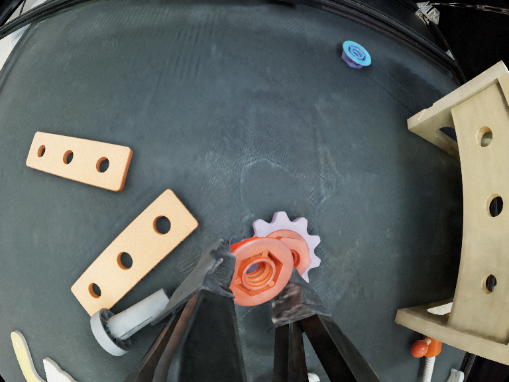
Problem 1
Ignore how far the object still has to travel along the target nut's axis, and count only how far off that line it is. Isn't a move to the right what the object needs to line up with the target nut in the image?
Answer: Yes
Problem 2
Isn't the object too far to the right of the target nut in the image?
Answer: No
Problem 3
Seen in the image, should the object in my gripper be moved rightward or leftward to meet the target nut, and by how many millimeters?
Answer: Rightward, 25.8 mm
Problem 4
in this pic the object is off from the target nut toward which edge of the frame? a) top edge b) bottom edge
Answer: a
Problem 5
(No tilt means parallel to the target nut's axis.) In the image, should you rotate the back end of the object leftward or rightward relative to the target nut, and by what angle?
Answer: Leftward, 14.9°
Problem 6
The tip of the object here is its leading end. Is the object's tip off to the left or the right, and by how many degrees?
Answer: The left, 14.9°
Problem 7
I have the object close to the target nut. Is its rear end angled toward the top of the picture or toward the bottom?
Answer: Bottom
